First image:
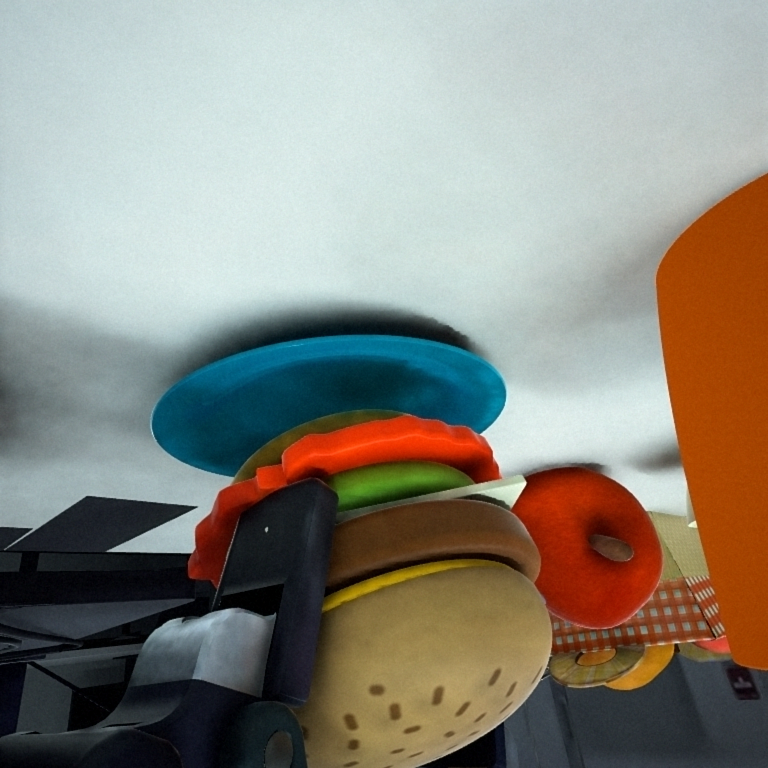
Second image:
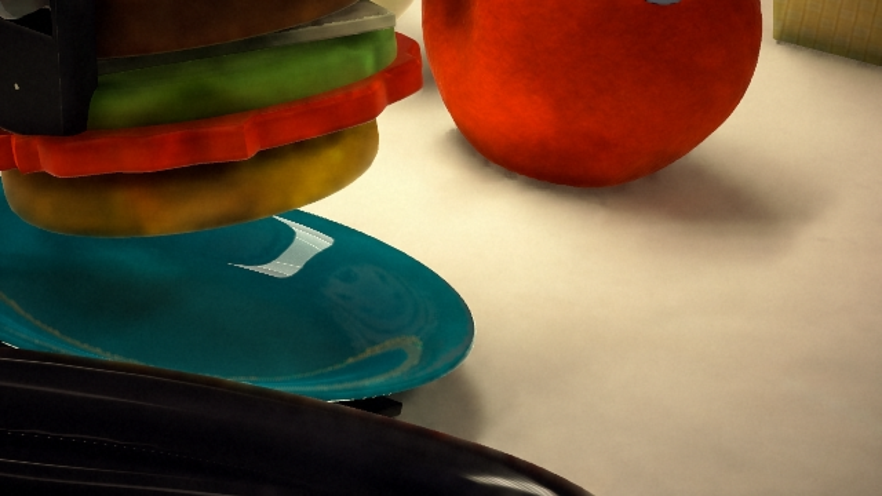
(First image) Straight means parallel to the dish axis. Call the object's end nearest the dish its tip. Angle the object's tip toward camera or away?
toward
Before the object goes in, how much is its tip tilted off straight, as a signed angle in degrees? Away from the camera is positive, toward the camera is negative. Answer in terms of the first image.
+17°
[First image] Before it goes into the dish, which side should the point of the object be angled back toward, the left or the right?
It should be angled back toward the right.
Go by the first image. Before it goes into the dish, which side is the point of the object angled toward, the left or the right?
It's angled toward the left.
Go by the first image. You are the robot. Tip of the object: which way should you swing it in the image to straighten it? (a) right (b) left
a
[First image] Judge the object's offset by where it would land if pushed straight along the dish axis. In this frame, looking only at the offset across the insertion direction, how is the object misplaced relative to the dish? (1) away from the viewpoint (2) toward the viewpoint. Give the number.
2
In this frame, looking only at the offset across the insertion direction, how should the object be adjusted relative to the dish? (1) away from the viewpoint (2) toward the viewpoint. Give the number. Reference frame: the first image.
1
